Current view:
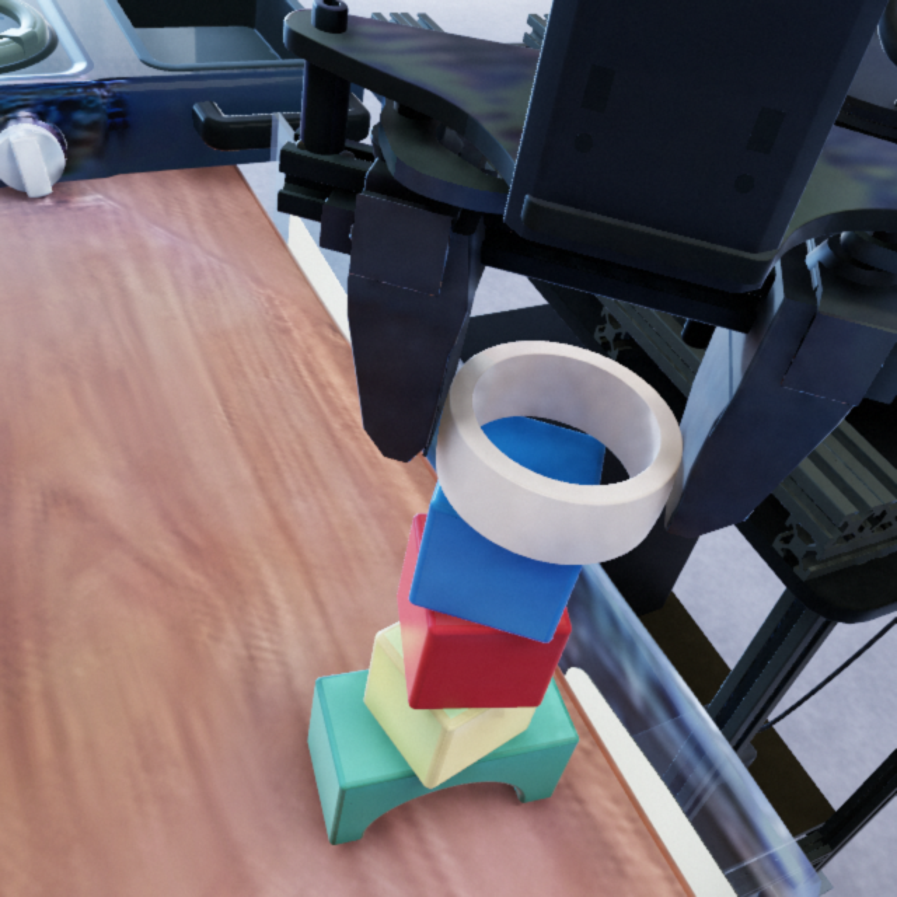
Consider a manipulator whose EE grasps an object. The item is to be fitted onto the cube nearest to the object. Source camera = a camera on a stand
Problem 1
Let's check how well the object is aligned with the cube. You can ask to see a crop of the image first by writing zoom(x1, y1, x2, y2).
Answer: zoom(340, 260, 710, 630)
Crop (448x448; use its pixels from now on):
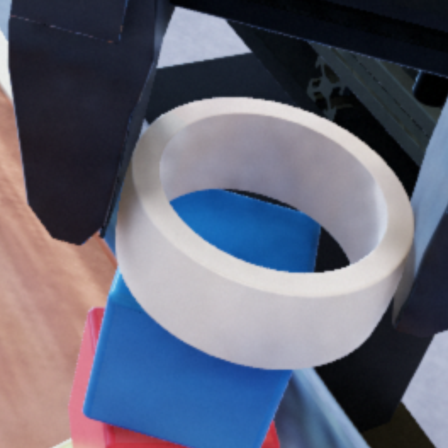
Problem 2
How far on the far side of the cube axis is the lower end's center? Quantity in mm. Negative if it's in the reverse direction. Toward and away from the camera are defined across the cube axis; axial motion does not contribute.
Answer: -3.5
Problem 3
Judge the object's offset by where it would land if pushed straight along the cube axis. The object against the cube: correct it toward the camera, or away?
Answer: away
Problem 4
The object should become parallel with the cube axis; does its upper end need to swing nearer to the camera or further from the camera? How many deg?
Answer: nearer, 1°
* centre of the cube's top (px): [222, 252]
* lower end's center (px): [249, 263]
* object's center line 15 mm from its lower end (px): [273, 186]
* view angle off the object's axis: 48°
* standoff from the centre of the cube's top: 2.7 mm
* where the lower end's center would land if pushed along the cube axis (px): [244, 276]
